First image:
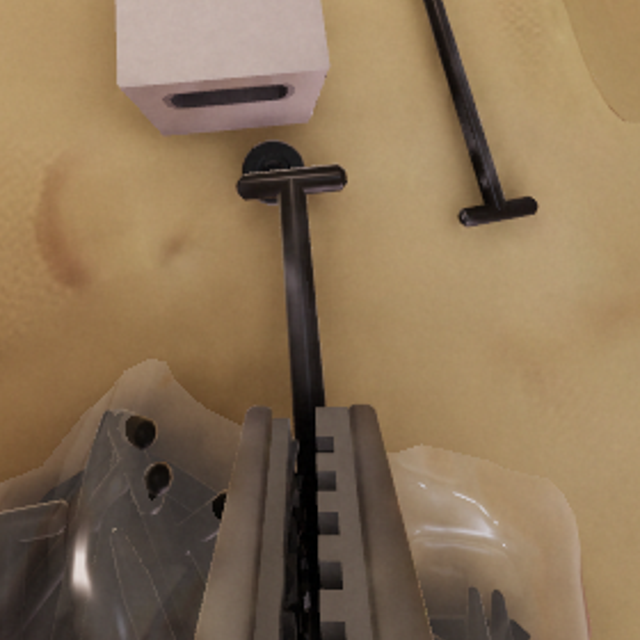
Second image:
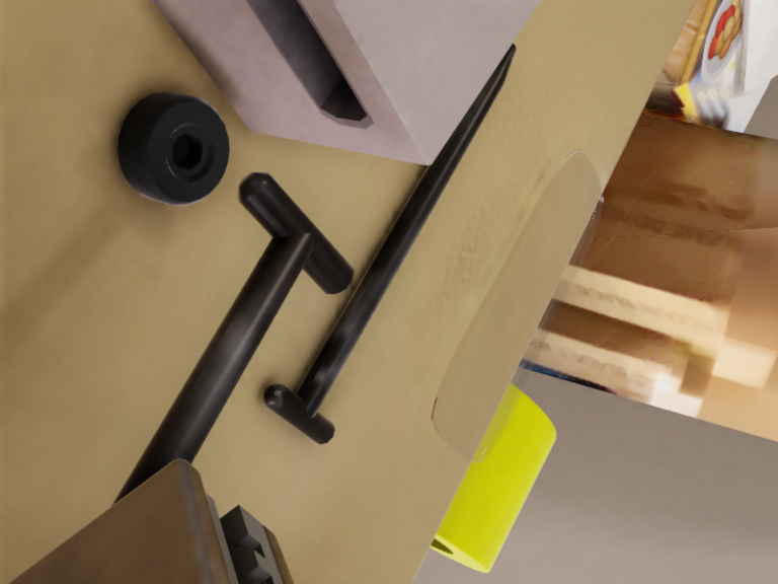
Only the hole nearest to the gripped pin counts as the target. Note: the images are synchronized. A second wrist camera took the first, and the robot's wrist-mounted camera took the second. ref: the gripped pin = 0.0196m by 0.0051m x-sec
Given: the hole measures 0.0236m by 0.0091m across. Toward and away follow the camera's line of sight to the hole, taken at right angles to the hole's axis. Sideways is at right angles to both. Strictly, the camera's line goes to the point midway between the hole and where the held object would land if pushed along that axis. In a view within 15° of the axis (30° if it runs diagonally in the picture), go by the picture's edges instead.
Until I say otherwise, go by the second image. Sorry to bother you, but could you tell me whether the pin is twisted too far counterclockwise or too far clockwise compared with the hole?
Counterclockwise

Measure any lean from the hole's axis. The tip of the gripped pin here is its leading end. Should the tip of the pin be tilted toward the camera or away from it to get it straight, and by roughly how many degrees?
Toward the camera, 9°

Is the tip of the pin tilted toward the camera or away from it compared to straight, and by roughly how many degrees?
Away from the camera, 9°

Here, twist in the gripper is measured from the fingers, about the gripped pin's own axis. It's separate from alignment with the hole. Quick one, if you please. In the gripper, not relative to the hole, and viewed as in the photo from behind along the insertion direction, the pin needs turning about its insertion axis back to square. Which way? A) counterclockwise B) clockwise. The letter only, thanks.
B

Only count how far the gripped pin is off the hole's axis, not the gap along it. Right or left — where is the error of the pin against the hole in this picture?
Right

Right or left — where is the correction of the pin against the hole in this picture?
Left

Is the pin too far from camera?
Yes

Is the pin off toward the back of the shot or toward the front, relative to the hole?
Toward the back

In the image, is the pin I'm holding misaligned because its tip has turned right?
No

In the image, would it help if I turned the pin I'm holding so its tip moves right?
Yes

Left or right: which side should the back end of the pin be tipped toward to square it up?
Left
